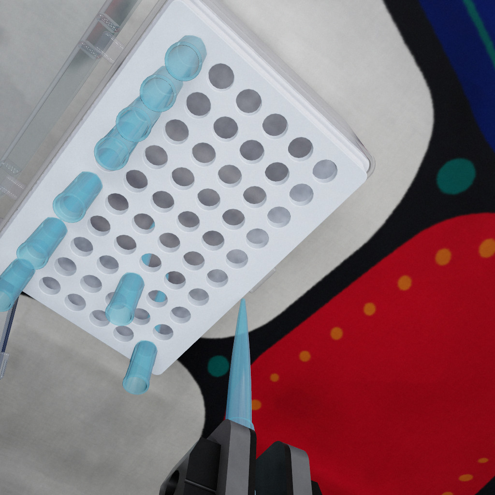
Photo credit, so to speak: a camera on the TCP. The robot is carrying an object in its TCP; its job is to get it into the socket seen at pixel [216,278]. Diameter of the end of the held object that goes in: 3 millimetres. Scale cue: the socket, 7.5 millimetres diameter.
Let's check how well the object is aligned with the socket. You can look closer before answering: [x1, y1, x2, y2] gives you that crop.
[190, 240, 320, 370]
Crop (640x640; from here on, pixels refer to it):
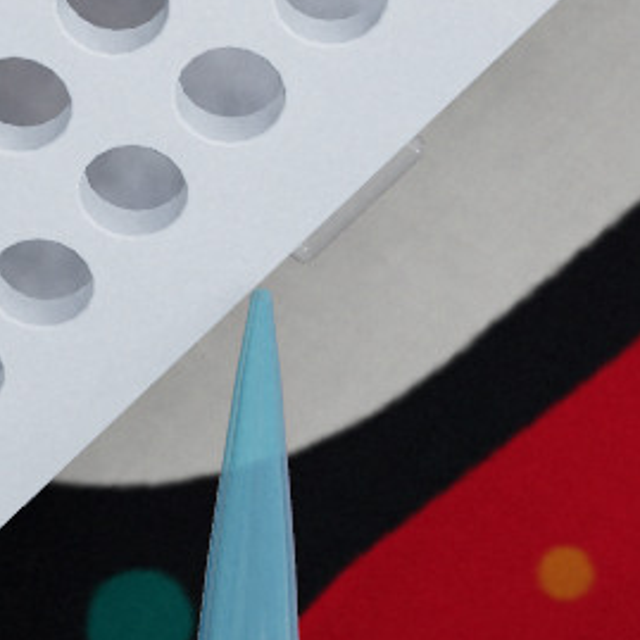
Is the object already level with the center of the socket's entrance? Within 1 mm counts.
No
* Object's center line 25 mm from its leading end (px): (251, 553)
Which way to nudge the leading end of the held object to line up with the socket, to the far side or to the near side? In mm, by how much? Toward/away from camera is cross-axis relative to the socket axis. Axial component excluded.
Near side, 6 mm
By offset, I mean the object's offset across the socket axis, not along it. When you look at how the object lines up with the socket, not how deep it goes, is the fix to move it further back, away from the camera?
No
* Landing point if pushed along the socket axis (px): (262, 269)
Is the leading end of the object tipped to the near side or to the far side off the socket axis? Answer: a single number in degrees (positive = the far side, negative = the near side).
-5.6
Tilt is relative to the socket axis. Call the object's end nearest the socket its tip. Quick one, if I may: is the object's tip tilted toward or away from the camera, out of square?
Toward
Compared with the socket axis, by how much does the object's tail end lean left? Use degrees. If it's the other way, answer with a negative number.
-0.3
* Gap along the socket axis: 3 mm
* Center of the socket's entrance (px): (132, 193)
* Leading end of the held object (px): (261, 296)
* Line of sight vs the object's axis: 39.7°
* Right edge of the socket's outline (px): (185, 197)
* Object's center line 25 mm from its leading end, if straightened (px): (252, 523)
